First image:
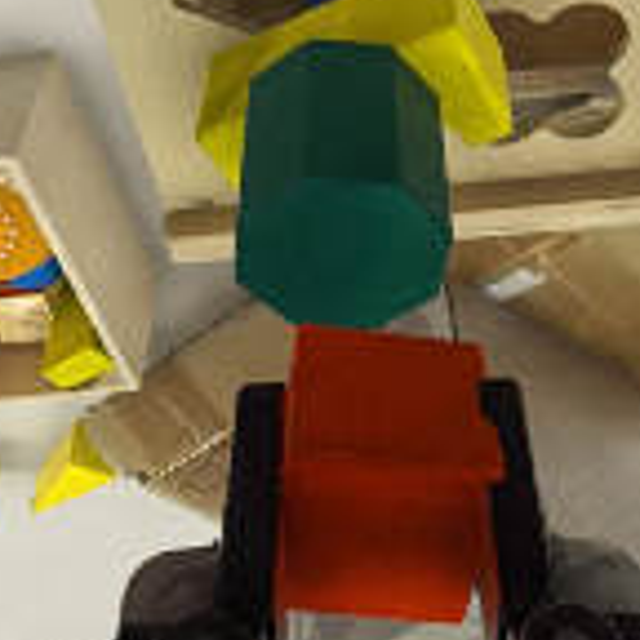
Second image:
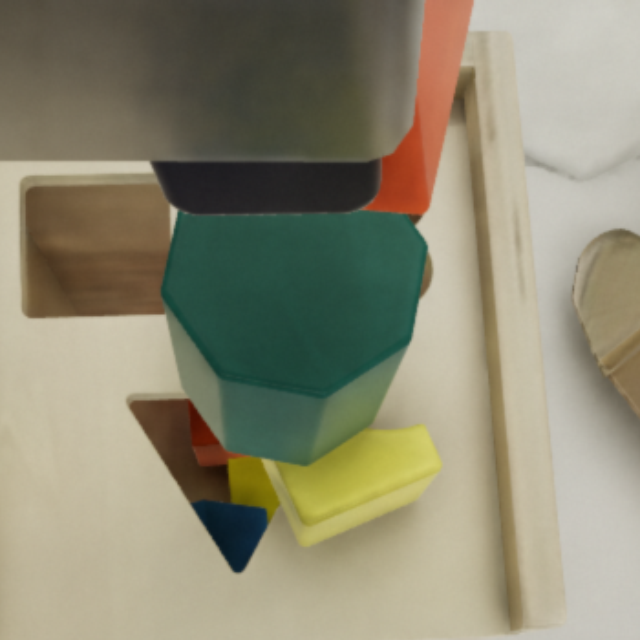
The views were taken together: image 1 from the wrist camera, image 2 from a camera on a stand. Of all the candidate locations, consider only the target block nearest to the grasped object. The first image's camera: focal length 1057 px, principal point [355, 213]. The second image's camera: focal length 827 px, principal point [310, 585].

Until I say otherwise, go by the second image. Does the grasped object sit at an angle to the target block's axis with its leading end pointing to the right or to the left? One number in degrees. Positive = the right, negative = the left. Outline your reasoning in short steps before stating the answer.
Leading end at [324, 92]
10 mm back along its center line: [305, 22]
If it were straight, that would be at [329, 24]
The difference has a component of 23.3 px to the left
At about 9.77 px/mm, that's 23.3 / 9.77 = 2.4 mm
Its rear end leans asin(2.4 / 10) = 14° that way, so its leading end points to the right
=> 14

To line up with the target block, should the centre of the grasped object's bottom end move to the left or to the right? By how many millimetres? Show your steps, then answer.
Leading end at [324, 92], target block at [295, 265]
Gap along the axis ≈ 29.1 mm
Pushed straight on, it lands at [313, 229]
Its miss has a component of 16.5 px to the right
Scale that way ≈ 6.72 px/mm
Offset = 16.5 / 6.72 = 2.5 mm
=> 2.5 mm left

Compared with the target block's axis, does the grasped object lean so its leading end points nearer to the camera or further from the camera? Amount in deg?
1° nearer

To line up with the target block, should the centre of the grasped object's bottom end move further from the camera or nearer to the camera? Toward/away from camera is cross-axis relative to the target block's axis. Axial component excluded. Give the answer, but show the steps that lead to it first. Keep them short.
The second image: leading end at [324, 92], target block at [295, 265]
The first image: leading end at [375, 406], target block at [341, 261]
Let g be the gap along the axis, d the offset away from the second image's camera, and s the offset to the right in the second image
s ≈ 2.5 mm
In the second image it looks 18.6 mm out along the axis: 0.46 g + 0.89 d - 0.02 s = 18.6
In the first image it looks 22.7 mm out along the axis: 0.73 g - 0.03 d + 0.69 s = 22.7
Solving: g = 29.0 mm, d = 6.0 mm
=> nearer
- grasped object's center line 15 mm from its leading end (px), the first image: [378, 474]
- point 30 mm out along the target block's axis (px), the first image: [338, 401]
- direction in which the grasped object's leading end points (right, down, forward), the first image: [-0.01, -0.50, 0.86]
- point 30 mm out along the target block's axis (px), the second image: [299, 134]
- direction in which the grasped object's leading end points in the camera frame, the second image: [0.20, 0.14, 0.97]
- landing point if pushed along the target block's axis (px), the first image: [375, 271]

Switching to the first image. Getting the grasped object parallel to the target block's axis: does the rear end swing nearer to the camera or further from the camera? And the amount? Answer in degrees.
14° further

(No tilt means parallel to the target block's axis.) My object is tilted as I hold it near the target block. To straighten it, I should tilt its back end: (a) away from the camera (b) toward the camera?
a
